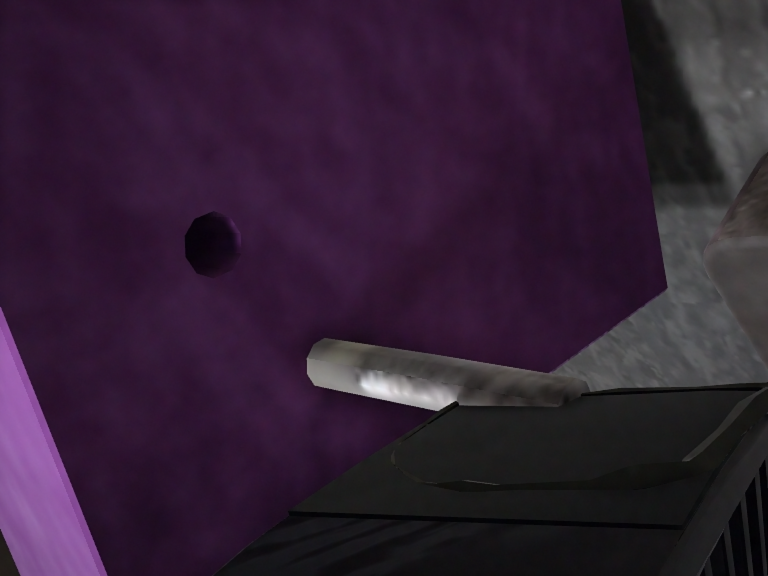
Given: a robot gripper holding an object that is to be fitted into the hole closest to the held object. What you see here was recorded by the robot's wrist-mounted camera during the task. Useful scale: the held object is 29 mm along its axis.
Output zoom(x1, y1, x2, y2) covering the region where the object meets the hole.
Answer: zoom(70, 80, 540, 550)
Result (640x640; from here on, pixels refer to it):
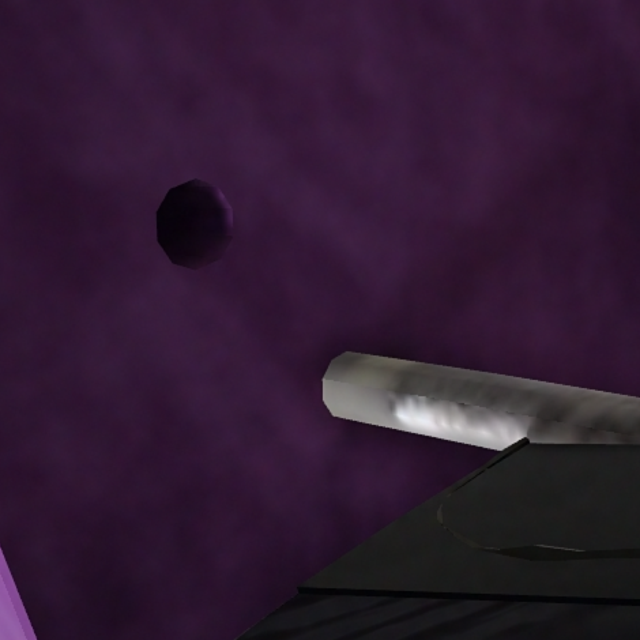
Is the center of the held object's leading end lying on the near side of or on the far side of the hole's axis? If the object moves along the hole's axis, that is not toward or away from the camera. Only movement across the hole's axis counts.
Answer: Far side
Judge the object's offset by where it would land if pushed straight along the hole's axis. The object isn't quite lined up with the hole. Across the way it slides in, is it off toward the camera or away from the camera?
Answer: away
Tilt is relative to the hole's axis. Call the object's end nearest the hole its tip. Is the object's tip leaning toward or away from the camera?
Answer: It's leaning toward the camera.
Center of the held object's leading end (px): [347, 385]
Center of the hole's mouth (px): [195, 224]
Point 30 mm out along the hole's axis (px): [528, 244]
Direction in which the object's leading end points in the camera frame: [-0.70, -0.07, 0.71]
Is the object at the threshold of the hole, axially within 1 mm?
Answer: Yes
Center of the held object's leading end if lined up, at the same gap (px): [199, 224]
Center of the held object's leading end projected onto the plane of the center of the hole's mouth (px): [343, 384]
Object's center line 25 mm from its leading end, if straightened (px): [616, 440]
